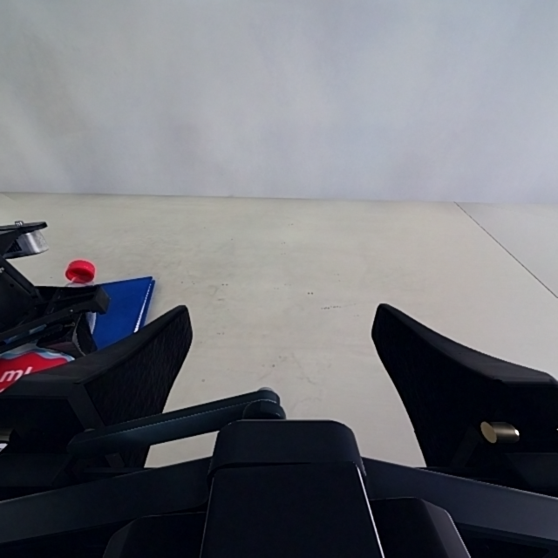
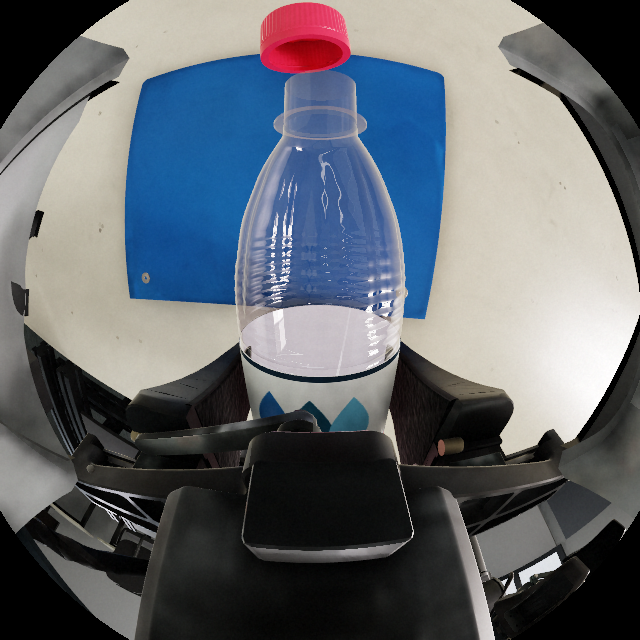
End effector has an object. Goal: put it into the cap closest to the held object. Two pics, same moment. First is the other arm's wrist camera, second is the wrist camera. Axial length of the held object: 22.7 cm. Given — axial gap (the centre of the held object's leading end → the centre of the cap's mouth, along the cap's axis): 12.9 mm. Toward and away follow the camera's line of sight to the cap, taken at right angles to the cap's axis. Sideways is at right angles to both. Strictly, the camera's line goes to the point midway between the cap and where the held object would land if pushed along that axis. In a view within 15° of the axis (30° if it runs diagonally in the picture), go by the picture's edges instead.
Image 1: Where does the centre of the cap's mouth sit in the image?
x=80, y=275

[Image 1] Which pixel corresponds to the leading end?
x=83, y=282

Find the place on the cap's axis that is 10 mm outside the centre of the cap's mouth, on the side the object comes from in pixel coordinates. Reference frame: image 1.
x=78, y=280

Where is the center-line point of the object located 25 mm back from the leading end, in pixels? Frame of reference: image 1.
x=76, y=295

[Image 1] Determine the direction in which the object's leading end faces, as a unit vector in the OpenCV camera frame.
[-0.28, -0.63, 0.73]

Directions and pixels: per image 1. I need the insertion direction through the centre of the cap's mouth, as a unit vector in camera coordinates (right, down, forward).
[-0.35, -0.69, 0.63]

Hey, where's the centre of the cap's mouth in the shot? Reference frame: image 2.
x=305, y=56

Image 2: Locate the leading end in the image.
x=320, y=86

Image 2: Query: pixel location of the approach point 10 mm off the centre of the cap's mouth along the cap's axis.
x=307, y=77

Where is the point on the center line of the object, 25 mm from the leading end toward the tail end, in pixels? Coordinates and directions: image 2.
x=320, y=145

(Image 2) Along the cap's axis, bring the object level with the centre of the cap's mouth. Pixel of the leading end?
x=317, y=59

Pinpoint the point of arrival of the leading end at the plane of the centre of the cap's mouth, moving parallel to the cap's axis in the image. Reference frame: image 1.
x=84, y=276

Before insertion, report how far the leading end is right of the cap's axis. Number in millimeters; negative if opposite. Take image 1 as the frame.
5

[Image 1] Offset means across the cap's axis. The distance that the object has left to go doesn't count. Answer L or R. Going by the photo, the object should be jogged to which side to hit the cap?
L

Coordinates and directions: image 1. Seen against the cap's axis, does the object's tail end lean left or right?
left

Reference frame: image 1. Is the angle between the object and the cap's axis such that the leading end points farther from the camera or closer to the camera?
farther

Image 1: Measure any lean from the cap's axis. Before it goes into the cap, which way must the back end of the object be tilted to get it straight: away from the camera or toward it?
The back end must be tilted 3° away from the camera.

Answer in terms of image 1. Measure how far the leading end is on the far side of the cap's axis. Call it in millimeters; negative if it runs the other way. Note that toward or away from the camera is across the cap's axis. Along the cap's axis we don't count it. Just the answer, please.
0

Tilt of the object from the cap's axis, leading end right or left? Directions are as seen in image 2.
right

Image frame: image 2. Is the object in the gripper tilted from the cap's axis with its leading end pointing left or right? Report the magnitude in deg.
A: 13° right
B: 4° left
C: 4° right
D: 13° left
C
